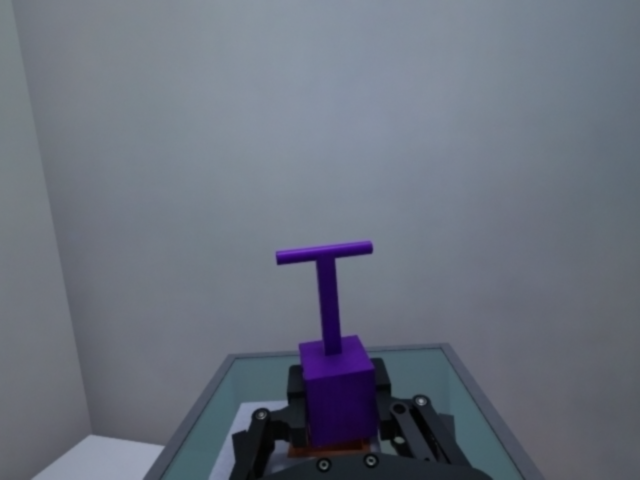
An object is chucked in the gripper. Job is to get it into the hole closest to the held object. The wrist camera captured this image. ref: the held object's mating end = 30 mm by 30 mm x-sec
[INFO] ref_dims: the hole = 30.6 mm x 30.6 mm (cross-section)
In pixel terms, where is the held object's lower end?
(338, 418)
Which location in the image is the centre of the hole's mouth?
(329, 427)
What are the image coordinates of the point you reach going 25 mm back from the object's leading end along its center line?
(335, 372)
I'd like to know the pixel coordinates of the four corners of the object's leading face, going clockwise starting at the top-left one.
(304, 402), (360, 392), (378, 435), (311, 448)
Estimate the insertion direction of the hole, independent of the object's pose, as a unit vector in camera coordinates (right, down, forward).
[0.08, 0.99, 0.14]
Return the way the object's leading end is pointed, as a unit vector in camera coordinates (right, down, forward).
[0.08, 0.97, 0.23]
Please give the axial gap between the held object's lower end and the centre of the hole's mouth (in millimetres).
5
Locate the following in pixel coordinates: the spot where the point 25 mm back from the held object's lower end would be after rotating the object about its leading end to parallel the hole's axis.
(334, 369)
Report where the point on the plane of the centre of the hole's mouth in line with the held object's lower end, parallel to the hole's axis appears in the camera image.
(339, 426)
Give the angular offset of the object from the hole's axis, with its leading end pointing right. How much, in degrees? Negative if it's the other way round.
0
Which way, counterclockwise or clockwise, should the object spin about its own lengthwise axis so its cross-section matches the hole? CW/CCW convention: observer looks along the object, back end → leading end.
Clockwise
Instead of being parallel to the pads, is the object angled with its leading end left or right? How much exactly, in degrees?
0°
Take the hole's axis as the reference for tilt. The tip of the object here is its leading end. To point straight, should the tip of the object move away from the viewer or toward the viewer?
toward
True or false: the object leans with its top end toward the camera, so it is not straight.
True
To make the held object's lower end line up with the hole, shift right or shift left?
Left
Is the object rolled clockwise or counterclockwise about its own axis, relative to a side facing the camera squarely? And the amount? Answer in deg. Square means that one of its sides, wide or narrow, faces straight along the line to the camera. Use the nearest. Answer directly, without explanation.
8° counterclockwise
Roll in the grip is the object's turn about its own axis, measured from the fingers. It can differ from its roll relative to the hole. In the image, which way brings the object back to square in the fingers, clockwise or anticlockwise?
clockwise
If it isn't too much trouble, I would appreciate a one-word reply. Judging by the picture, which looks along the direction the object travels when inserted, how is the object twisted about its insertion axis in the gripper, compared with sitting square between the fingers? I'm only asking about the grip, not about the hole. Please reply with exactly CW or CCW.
CCW
